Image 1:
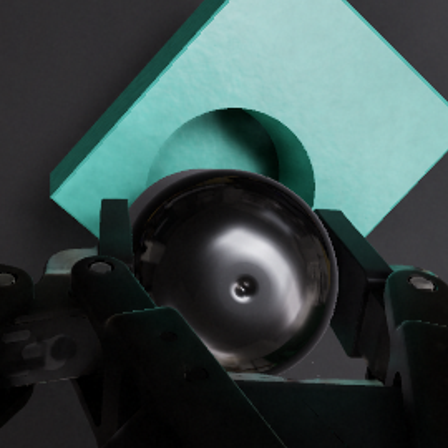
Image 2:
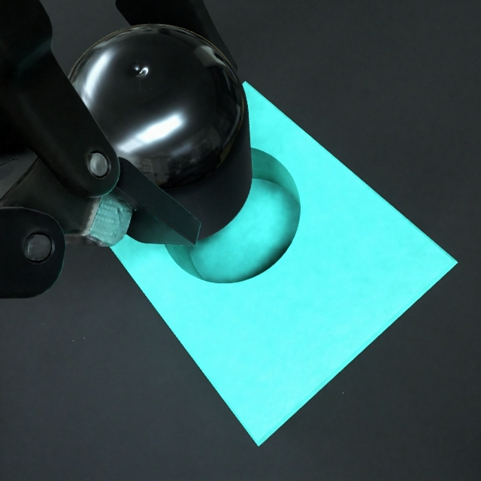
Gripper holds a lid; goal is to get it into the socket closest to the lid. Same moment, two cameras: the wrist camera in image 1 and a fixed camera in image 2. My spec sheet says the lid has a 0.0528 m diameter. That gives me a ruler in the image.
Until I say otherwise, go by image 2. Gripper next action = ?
Swing the lid's back end 11 degrees left and 3 degrees down in the image, pivoting on its leading end. Shift the lid 15.8 mm right and 12.4 mm down in the image. Then guide it straight in.
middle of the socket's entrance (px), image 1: [230, 193]
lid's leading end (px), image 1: [202, 256]
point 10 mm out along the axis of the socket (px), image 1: [240, 200]
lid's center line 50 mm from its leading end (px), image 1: [241, 286]
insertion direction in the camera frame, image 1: [-0.05, -0.15, 0.99]
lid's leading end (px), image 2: [180, 175]
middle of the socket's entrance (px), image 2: [227, 211]
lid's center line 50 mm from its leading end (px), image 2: [141, 78]
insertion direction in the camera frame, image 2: [0.23, 0.26, 0.94]
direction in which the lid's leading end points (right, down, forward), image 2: [0.05, 0.32, 0.95]
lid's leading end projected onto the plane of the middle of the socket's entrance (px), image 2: [188, 184]
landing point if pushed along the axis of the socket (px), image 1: [196, 248]

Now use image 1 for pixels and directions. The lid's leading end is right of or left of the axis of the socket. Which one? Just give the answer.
left
